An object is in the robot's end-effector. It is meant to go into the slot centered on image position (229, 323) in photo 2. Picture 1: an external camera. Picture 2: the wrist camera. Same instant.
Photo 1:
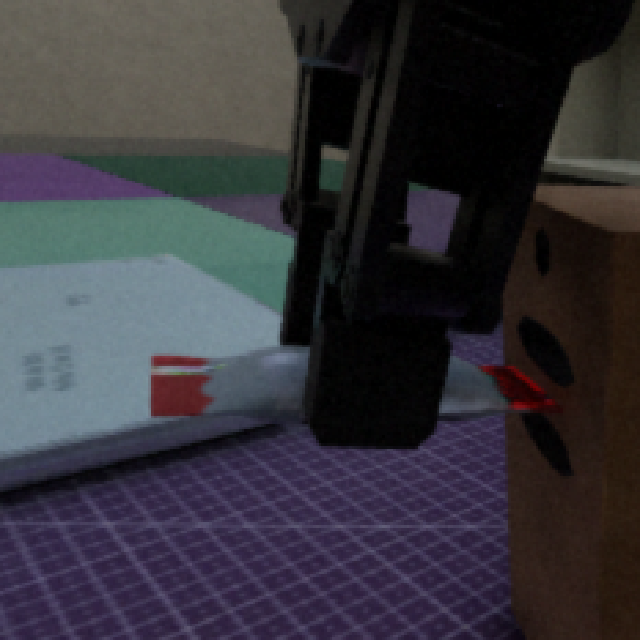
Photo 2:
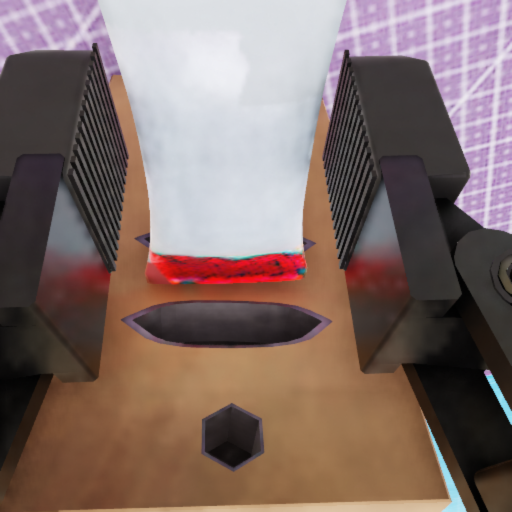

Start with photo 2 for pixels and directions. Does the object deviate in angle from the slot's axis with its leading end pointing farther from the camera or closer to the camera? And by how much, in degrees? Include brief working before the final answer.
If it were straight, the object would be seen about 42° from end-on
It's seen about 33° from end-on
Its tail end leans 42 - 33 = 9° closer to the camera, so its leading end points farther from the camera
Answer: 9 degrees farther
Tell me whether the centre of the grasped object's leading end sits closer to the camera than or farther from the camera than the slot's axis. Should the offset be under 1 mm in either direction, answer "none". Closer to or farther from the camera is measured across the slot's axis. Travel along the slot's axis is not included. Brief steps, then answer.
Photo 2: leading end at (226, 281), slot at (229, 323)
Photo 1: leading end at (537, 388), slot at (542, 348)
Let g be the gap along the axis, d the offset away from photo 2's camera, and s the offset to the right in photo 2
s ≈ -1.2 mm
In photo 2 it looks 7.3 mm out along the axis: 0.6 g + 0.8 d + 0.01 s = 7.3
In photo 1 it looks 2.0 mm out along the axis: 0.95 g + 0.13 d + 0.28 s = 2.0
Solving: g = 1.3 mm, d = 8.1 mm
Answer: Farther
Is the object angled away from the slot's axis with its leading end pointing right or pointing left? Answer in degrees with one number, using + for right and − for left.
3
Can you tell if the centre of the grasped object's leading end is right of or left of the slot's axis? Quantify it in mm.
1.2 mm left
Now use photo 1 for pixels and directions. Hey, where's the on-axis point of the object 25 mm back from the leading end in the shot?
(409, 387)
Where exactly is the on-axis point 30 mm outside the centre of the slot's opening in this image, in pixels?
(382, 364)
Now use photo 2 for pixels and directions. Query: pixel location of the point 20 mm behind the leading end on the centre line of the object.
(225, 205)
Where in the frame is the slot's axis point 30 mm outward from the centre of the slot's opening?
(245, 175)
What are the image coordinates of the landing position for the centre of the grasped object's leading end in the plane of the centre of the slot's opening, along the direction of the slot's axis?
(226, 286)
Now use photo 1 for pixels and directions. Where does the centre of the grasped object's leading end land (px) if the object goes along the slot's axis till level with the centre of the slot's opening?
(543, 387)
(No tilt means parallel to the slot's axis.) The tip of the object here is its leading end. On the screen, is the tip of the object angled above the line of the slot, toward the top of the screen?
No
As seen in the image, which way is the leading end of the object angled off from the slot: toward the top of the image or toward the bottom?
bottom
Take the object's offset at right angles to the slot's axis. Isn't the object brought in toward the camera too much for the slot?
No
